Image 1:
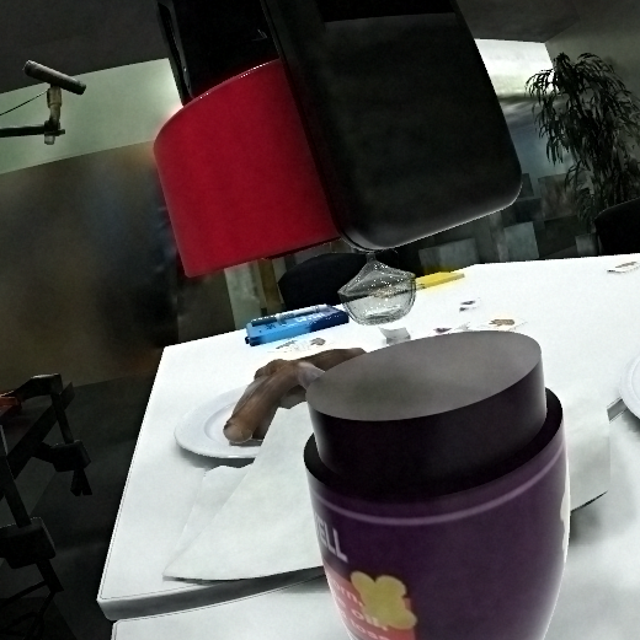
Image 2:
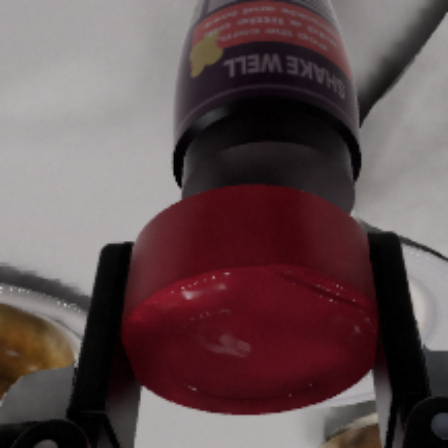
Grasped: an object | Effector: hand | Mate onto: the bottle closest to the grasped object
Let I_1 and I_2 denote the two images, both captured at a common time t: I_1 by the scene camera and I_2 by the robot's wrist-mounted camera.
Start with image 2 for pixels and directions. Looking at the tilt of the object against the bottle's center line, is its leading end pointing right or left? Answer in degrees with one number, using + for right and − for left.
0
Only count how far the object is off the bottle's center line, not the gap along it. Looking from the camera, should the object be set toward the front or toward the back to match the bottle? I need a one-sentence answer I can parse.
It should be set toward the back.
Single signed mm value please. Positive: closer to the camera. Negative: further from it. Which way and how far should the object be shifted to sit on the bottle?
-10.4
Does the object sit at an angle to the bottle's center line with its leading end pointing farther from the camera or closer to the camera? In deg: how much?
3° farther
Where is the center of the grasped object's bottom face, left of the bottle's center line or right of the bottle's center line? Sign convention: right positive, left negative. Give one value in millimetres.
-3.9
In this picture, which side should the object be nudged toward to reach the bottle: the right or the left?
It should be nudged toward the right.
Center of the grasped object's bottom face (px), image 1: (343, 233)
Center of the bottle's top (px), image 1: (422, 367)
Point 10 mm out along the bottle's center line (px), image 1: (412, 313)
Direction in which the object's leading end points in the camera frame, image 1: [0.27, 0.96, -0.04]
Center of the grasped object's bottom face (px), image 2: (253, 267)
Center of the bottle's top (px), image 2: (269, 202)
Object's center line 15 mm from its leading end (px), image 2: (253, 329)
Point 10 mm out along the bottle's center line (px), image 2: (270, 235)
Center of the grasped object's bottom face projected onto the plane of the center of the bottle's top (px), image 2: (252, 174)
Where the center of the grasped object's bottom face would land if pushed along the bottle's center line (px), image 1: (377, 391)
